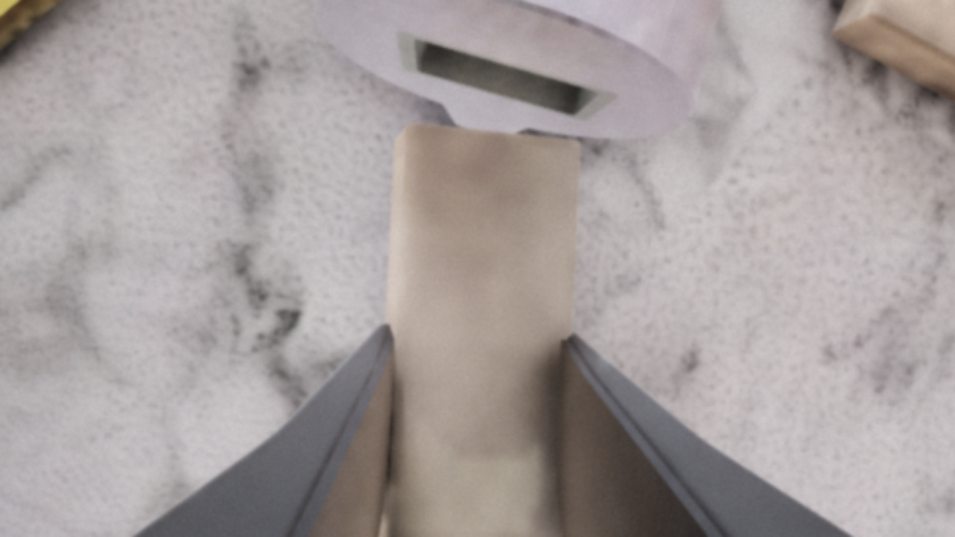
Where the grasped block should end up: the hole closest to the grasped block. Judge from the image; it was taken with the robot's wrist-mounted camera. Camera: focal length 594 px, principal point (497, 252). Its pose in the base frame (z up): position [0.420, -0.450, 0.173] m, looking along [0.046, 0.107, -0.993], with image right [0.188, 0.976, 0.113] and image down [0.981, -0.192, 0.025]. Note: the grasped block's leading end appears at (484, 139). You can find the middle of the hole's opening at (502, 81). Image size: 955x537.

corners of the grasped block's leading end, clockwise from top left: (407, 120), (583, 139), (546, 154), (393, 139)
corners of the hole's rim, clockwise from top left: (414, 38), (600, 92), (573, 115), (417, 71)
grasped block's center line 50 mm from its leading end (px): (469, 474)
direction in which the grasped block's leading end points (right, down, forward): [0.05, -1.00, 0.01]
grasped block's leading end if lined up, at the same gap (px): (486, 142)
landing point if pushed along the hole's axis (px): (500, 76)

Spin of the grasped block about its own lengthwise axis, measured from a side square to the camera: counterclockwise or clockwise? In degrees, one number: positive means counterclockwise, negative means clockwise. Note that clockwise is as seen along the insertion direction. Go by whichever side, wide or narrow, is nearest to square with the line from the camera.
-15.2

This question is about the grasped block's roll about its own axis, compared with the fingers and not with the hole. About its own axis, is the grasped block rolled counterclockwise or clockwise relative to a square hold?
clockwise

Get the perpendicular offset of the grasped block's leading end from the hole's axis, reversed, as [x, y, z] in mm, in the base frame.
[0.2, 0.4, -2.0]

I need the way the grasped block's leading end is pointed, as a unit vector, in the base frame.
[-0.97, 0.24, -0.03]

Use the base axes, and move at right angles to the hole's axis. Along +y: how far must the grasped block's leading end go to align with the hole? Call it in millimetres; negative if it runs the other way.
0.4

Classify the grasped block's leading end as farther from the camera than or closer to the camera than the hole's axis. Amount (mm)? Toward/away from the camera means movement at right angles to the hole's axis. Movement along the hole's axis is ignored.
closer, 2.0 mm

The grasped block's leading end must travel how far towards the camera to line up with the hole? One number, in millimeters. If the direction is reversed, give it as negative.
-2.0

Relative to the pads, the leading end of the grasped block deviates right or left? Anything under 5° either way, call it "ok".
ok

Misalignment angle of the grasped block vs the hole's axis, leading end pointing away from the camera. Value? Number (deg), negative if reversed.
0.9

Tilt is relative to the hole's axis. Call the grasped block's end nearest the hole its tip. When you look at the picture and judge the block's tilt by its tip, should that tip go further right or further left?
The tip should go further right.

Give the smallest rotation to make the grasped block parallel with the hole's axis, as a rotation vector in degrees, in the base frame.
[1, 1, -12]

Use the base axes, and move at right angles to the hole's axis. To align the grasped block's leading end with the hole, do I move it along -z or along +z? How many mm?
-z, 2.0 mm

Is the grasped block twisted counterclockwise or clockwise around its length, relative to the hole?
clockwise
